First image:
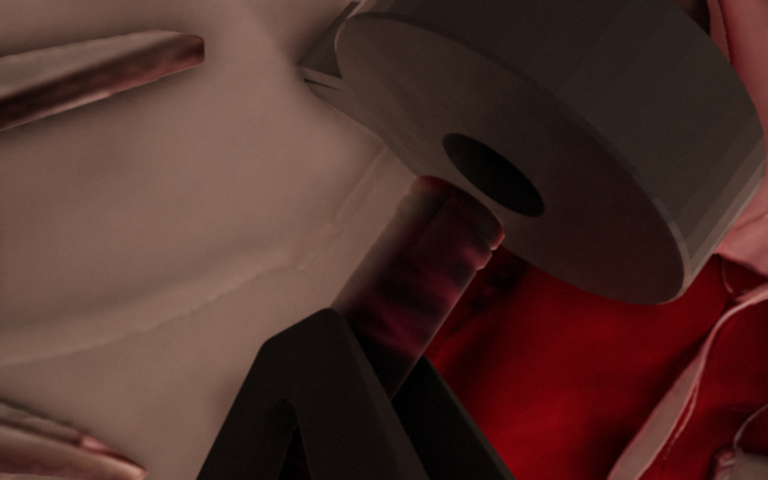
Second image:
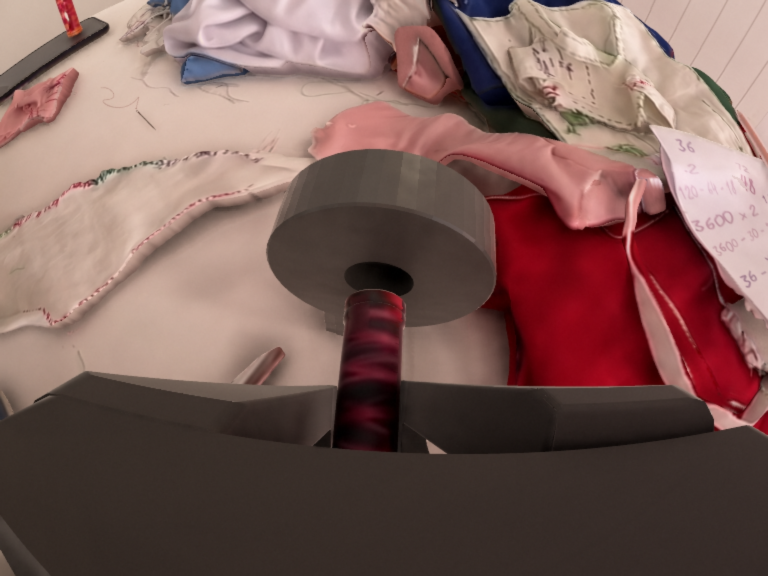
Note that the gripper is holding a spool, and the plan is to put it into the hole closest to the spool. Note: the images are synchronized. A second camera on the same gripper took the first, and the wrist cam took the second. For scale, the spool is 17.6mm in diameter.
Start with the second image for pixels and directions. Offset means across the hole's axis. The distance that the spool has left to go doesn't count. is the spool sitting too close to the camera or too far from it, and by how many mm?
too far from the camera, 1.6 mm
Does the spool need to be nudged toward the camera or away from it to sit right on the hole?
Toward it
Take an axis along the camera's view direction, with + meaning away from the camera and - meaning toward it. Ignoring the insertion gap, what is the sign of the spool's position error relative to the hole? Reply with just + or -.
+
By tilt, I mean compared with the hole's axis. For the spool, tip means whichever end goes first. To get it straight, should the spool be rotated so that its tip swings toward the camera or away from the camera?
Toward the camera
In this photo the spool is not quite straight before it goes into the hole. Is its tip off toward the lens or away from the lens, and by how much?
Away from the lens, 3°
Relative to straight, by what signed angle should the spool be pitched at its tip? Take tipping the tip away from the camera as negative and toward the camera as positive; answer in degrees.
+3°
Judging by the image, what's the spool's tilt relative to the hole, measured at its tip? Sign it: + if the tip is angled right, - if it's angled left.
-4°
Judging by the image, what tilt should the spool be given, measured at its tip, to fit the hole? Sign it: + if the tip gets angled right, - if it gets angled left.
4°
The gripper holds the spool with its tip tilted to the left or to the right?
The tip is tilted to the left.
